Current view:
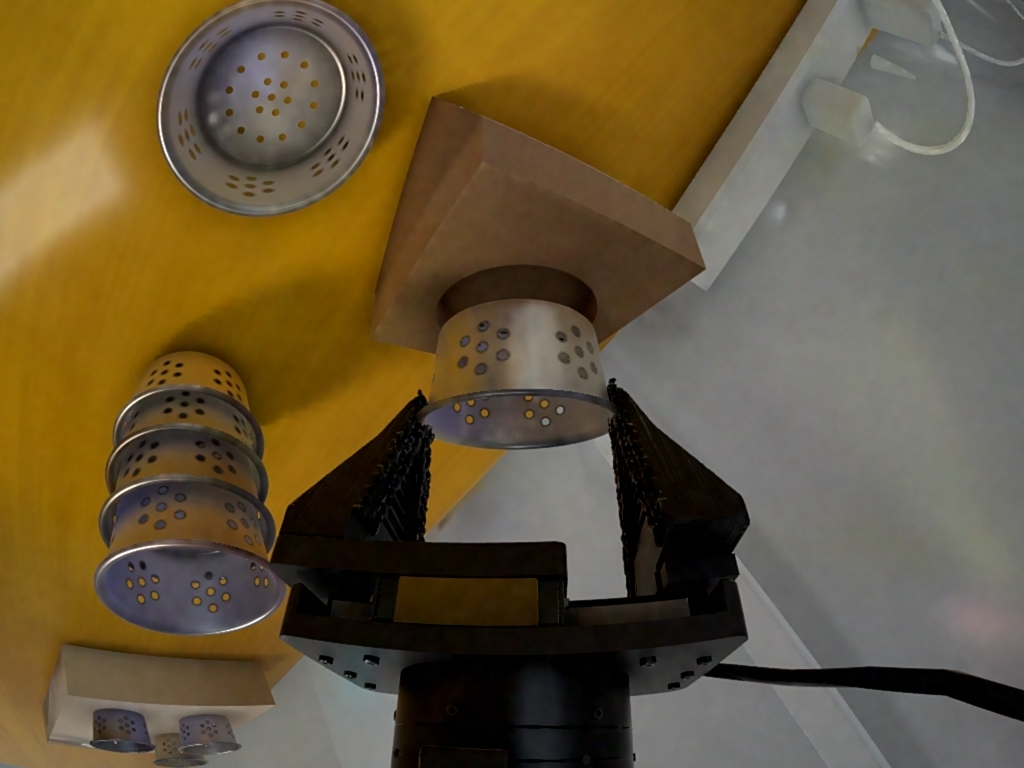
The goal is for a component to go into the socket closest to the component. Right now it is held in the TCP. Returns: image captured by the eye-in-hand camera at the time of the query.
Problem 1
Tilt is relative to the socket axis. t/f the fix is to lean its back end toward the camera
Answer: true
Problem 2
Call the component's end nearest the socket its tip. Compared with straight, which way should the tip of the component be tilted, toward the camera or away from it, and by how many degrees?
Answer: Away from the camera, 5°
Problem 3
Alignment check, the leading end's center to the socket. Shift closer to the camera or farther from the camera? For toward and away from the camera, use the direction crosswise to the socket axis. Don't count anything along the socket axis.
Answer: Farther
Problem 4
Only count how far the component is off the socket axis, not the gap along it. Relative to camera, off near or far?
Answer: Near
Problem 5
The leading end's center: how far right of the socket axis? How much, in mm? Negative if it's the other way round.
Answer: -0.4
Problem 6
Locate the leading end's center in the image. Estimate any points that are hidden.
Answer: [517, 336]
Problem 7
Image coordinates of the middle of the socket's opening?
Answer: [516, 316]
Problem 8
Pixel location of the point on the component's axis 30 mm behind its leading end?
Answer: [518, 411]
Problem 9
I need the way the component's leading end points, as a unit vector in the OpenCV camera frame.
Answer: [-0.02, -0.94, 0.35]
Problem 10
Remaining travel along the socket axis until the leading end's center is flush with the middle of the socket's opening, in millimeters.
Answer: 13.4 mm
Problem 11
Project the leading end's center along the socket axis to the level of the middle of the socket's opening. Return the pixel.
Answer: [515, 307]
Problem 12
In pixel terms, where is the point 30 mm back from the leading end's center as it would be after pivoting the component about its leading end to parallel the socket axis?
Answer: [521, 408]
